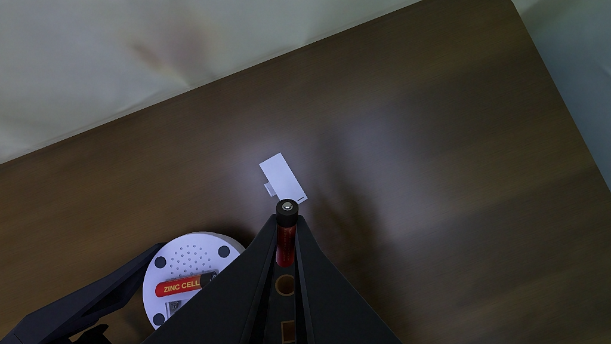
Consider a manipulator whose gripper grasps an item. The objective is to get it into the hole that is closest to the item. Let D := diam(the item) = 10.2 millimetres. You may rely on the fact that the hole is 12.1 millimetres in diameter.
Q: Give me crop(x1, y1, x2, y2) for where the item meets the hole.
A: crop(230, 190, 370, 330)
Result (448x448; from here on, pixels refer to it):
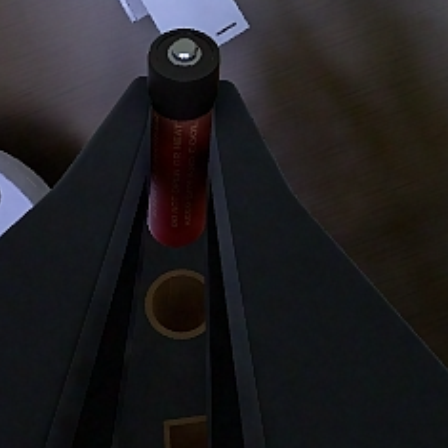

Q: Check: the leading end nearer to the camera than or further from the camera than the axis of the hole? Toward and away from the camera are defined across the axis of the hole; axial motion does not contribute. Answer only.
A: nearer

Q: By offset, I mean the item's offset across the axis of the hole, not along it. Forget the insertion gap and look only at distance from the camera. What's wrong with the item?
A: Too close to the camera.

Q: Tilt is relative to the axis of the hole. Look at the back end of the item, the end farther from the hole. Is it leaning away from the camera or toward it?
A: Toward it

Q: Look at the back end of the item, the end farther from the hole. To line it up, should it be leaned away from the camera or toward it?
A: Away

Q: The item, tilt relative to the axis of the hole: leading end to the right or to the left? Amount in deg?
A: 1 degree right

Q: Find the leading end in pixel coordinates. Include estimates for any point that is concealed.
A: (176,221)

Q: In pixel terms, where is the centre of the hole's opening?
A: (181,302)

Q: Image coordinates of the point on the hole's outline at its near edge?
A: (179,332)

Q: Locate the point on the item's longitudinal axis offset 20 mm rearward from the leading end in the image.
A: (179,153)

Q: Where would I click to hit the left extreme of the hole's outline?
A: (151,301)

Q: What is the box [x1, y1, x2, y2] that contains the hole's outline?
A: [151, 275, 211, 332]

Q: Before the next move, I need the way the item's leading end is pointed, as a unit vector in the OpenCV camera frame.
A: [-0.08, 0.79, 0.61]

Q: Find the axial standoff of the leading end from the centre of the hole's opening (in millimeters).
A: 28.3

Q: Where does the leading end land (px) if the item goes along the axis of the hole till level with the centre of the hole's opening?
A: (170,316)

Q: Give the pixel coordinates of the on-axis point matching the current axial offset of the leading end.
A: (189,208)

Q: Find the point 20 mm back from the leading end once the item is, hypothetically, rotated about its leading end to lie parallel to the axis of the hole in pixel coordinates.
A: (182,139)
